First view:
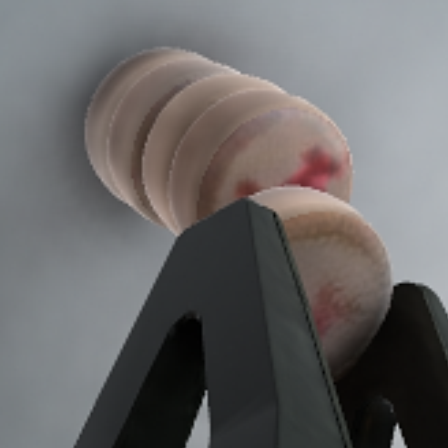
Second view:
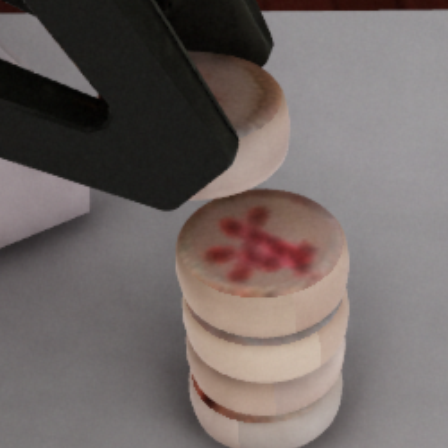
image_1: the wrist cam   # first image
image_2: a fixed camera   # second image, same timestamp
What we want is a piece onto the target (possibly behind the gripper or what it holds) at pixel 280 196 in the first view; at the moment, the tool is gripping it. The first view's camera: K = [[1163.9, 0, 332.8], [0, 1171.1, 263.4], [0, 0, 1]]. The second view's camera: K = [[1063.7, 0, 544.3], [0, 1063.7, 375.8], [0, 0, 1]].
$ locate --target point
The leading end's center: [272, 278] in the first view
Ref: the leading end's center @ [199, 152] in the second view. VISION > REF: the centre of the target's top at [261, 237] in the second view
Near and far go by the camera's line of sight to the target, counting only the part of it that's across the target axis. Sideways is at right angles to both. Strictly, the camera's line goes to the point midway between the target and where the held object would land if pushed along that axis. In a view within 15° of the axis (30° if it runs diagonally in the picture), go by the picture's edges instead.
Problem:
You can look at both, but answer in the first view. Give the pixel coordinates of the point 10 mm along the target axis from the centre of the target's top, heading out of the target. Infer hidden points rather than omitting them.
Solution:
[317, 221]
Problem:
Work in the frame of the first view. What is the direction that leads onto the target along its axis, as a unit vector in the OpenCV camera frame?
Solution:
[-0.53, -0.37, 0.76]
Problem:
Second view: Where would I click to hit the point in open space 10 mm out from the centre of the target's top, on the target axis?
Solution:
[257, 188]
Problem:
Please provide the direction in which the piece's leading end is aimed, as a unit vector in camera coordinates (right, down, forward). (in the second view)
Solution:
[-0.11, 0.69, 0.72]
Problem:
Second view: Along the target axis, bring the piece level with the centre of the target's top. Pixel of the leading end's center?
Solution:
[208, 215]
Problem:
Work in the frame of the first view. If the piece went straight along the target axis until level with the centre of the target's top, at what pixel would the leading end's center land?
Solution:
[227, 243]
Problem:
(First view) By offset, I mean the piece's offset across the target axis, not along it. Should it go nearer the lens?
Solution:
No
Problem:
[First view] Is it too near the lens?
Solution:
Yes
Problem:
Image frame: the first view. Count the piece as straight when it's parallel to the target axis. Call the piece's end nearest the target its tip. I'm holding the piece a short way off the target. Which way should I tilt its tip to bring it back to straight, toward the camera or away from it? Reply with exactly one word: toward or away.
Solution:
toward
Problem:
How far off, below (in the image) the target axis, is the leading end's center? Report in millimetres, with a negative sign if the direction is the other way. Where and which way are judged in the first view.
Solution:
9
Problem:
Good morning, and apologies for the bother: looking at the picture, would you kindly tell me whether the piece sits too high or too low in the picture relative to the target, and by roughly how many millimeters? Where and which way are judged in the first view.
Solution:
Too low, by 9 mm
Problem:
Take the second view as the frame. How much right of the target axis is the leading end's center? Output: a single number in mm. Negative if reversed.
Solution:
-8
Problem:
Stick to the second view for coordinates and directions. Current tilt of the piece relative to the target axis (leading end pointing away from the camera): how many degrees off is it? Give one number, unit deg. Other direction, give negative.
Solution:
-3
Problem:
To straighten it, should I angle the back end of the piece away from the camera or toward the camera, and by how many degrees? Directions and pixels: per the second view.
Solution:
Toward the camera, 3 degrees
